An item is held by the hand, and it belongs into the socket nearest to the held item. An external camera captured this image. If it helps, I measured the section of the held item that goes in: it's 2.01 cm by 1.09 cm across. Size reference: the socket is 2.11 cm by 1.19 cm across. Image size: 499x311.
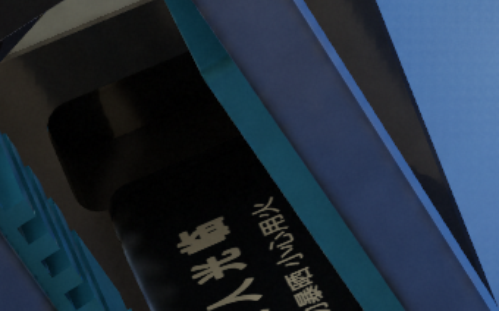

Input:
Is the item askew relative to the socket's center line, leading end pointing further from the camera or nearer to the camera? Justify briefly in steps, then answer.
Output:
If it were straight, the item would be seen about 23° from end-on
It's seen about 35° from end-on
Its back end leans 35 - 23 = 12° further from the camera, so its leading end points nearer to the camera
=> nearer
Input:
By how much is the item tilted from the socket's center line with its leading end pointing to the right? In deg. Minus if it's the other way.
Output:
-2
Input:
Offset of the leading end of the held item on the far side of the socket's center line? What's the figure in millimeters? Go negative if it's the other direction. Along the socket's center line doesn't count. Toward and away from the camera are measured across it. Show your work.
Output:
Leading end at [213, 192], socket at [164, 124]
Gap along the axis ≈ 3.1 mm
Pushed straight in, it lands at [208, 180]
Its miss has a component of 69.4 px further from the camera
Scale that way ≈ 9.64 px/mm
Offset = 69.4 / 9.64 = 7.2 mm
=> 7.2
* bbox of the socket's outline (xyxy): [38, 27, 288, 220]
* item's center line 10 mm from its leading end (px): [239, 246]
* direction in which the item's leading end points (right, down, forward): [-0.33, -0.45, 0.83]
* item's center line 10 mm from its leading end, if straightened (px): [229, 229]
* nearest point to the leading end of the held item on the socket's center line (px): [168, 135]
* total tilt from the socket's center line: 12°
